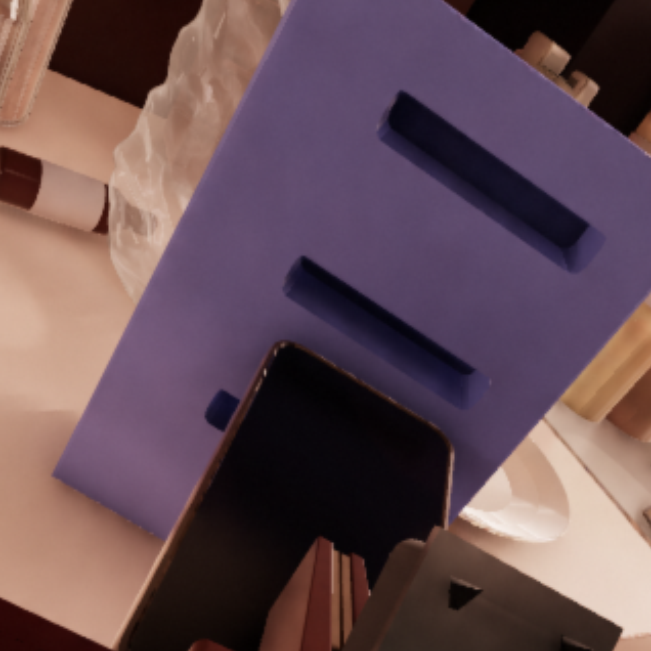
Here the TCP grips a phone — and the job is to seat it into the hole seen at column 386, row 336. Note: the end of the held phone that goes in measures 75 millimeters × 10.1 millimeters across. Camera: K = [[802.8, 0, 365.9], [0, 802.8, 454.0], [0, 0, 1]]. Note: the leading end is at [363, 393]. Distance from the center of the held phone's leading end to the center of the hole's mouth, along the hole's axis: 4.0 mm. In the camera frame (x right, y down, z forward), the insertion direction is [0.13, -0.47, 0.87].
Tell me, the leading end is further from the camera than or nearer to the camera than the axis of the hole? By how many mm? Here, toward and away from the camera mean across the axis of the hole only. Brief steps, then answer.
Leading end at [363, 393], hole at [386, 336]
Gap along the axis ≈ 4.0 mm
Pushed straight in, it lands at [365, 389]
Its miss has a component of 56.7 px further from the camera
Scale that way ≈ 2.6 px/mm
Offset = 56.7 / 2.6 = 21.8 mm
Final answer: Further, 21.8 mm

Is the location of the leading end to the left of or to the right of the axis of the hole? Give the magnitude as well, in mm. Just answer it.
Left, 1.6 mm

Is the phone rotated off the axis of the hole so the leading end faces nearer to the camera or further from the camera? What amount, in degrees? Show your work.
If it were straight, the phone would be seen about 25° from end-on
It's seen about 31° from end-on
Its back end leans 31 - 25 = 6° further from the camera, so its leading end points nearer to the camera
Final answer: Nearer, 6°
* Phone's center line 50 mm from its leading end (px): [341, 474]
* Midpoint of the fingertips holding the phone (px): [315, 588]
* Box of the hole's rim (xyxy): [277, 252, 494, 414]
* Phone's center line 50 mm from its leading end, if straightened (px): [342, 459]
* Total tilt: 6°
